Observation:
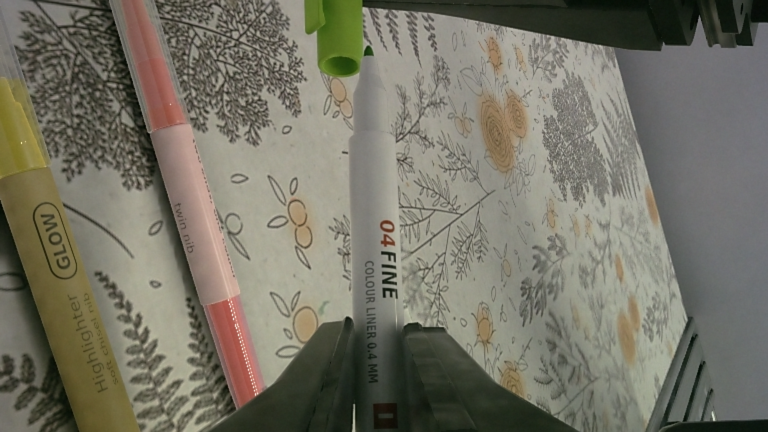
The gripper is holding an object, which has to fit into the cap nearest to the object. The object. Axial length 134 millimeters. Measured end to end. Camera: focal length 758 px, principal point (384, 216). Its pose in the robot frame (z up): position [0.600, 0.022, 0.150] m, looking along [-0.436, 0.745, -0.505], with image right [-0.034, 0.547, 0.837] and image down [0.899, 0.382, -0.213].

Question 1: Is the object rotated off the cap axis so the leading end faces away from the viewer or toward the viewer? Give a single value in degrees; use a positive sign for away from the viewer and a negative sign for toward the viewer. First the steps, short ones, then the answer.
If it were straight, the object would be seen about 58° from end-on
It's seen about 58° from end-on
Its rear end leans 58 - 58 = 0°
Answer: 0
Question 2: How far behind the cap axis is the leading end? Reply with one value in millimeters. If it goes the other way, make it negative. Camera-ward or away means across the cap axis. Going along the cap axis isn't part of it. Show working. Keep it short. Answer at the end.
Leading end at (368, 45), cap at (340, 65)
Gap along the axis ≈ 2.0 mm
Pushed straight in, it lands at (368, 37)
Its miss has a component of 27.4 px toward the viewer
Scale that way ≈ 2.31 px/mm
Offset = 27.4 / 2.31 = 11.9 mm
Answer: -11.9
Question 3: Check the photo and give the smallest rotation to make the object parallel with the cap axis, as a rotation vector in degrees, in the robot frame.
[0, 0, 0]
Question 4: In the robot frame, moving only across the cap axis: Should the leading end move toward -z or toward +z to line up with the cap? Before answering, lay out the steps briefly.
Move to the right ≈ -6.6 mm, along [-0.07, 0.56, 0.82]
Move away from the viewer ≈ 11.9 mm, along [-0.11, 0.82, -0.57]
z: -6.6 × 0.82 + 11.9 × -0.57 = -12.2 mm
Answer: -z
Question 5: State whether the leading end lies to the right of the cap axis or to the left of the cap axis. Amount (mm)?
6.6 mm right
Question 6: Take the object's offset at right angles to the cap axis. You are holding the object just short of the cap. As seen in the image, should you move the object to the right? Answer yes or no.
No
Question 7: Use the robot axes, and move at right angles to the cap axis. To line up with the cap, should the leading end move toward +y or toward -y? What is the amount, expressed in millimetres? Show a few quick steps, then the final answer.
Move to the right ≈ -6.6 mm, along [-0.07, 0.56, 0.82]
Move away from the viewer ≈ 11.9 mm, along [-0.11, 0.82, -0.57]
y: -6.6 × 0.56 + 11.9 × 0.82 = 6.1 mm
Answer: 6.1 mm +y
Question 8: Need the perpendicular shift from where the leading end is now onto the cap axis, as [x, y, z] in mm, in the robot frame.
[-0.8, 6.0, -12.2]
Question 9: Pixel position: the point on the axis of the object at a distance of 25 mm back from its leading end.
(371, 146)
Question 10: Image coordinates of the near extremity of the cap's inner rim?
(340, 56)
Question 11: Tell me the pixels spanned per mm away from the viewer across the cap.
2.2
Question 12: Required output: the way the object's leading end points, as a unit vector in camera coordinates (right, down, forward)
[-0.04, -0.94, 0.33]
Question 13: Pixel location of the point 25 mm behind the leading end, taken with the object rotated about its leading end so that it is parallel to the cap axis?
(371, 145)
